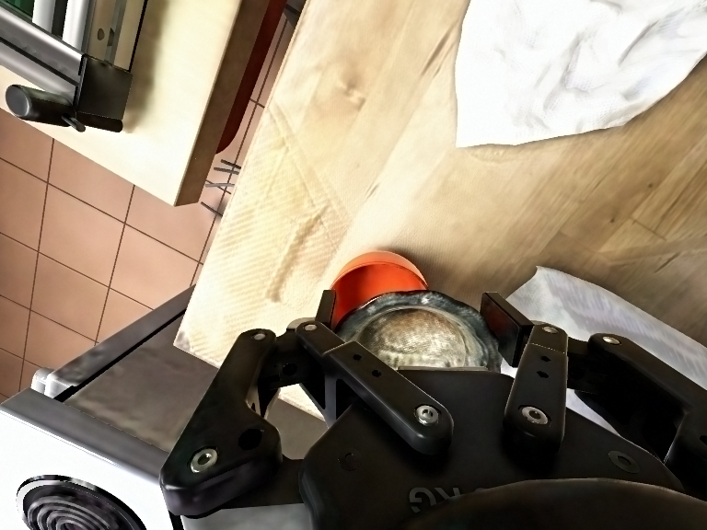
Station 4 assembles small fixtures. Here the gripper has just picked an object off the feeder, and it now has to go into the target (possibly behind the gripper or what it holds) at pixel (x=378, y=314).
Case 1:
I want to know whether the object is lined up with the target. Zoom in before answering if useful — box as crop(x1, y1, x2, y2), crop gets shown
crop(270, 190, 510, 430)
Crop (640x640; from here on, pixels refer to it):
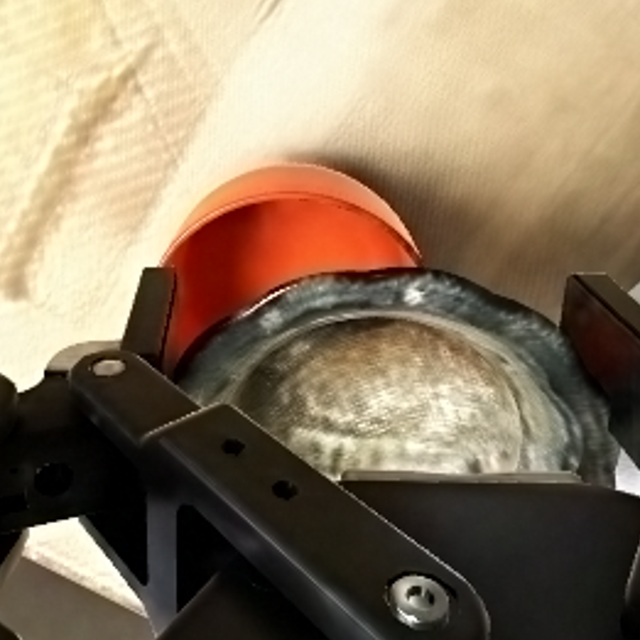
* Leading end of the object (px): (365, 401)
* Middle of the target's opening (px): (290, 334)
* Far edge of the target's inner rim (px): (299, 454)
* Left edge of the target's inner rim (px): (150, 340)
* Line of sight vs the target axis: 29°
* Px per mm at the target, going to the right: 4.0
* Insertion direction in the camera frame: [0.10, -0.32, 0.94]
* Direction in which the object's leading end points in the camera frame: [0.09, -0.32, 0.94]
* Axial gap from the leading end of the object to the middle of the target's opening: 16.5 mm
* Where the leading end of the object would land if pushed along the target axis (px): (359, 364)
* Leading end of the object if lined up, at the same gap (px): (289, 369)
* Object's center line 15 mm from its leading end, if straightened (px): (370, 442)

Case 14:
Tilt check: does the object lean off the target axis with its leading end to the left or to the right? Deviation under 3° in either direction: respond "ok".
ok

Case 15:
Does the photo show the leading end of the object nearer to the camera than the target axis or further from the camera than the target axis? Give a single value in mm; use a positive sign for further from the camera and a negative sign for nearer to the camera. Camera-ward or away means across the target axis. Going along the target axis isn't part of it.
9.3

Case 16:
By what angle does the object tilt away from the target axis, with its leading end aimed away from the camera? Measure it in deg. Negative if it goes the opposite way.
0
